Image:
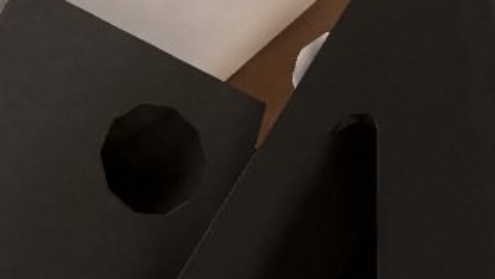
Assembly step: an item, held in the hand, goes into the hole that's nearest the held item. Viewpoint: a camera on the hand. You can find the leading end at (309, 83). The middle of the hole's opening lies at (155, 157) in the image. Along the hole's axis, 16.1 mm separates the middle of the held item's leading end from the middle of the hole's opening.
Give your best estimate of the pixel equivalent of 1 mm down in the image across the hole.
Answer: 10.2
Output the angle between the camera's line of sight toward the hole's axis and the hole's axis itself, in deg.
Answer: 32
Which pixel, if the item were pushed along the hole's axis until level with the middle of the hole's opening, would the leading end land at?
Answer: (219, 140)
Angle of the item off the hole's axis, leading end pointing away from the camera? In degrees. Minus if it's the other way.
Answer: 2
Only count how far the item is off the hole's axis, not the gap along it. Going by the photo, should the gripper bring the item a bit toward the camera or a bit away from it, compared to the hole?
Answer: A bit toward the camera, 7 mm.
